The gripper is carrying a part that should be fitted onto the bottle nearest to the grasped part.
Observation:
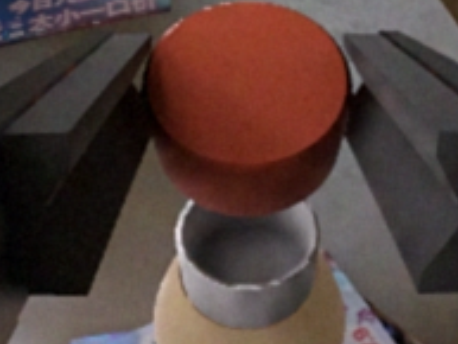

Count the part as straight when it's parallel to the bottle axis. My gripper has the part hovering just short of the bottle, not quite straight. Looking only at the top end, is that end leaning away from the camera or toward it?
Toward the camera.
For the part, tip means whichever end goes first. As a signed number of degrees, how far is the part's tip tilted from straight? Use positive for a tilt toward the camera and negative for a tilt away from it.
-15°
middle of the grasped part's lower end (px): [247, 129]
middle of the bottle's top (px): [248, 230]
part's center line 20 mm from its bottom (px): [246, 75]
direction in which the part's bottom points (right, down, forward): [0.02, 0.39, 0.92]
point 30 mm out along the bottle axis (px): [247, 146]
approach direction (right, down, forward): [0.02, 0.62, 0.79]
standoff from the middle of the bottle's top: 32.4 mm
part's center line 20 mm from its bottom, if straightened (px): [246, 55]
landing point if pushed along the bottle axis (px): [249, 222]
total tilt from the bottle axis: 15°
